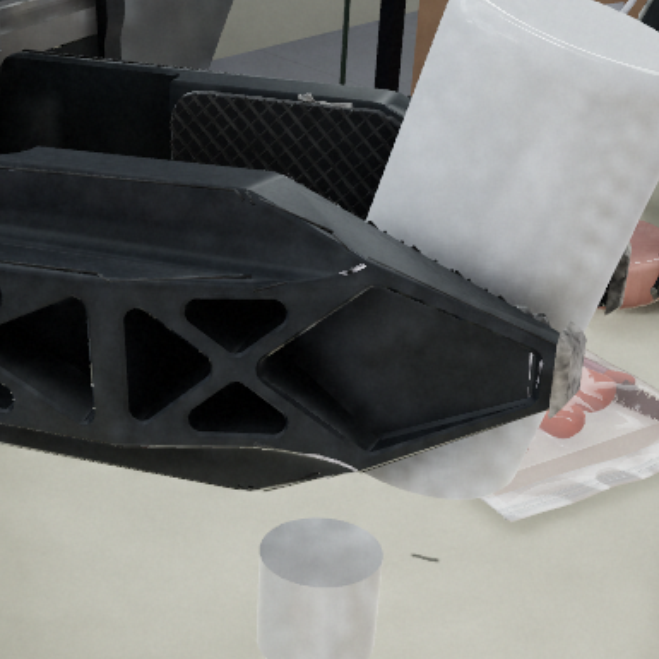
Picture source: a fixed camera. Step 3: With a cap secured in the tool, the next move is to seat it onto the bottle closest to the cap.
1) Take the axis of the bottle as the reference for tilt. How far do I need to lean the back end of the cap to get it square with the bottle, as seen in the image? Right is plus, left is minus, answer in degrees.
-15°

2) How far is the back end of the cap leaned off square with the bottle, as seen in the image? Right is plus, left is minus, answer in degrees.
15°

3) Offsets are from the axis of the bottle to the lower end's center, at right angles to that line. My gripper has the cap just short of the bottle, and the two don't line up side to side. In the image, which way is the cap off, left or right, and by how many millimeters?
Right, 8.5 mm

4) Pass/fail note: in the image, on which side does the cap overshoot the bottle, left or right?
Right

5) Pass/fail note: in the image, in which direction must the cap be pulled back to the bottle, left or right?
Left

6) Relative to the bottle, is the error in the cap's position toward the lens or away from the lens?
Toward the lens

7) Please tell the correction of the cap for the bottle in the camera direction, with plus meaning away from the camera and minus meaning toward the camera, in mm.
+3.2 mm

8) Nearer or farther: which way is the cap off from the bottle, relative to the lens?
Nearer
